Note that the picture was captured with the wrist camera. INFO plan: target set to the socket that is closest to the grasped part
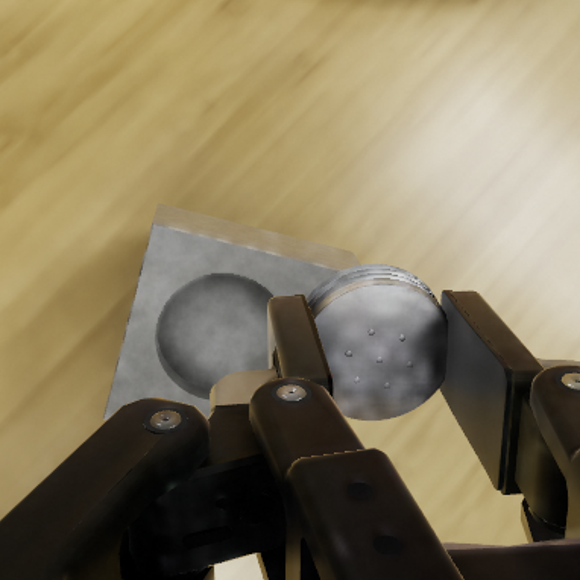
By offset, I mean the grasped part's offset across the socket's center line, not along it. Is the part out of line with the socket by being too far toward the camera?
Yes

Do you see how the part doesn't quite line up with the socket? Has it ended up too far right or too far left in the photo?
It's ended up too far right.

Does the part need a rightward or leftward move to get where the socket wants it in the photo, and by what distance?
Leftward, 32 mm

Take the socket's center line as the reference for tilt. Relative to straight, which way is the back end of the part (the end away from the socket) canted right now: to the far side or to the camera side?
Far side
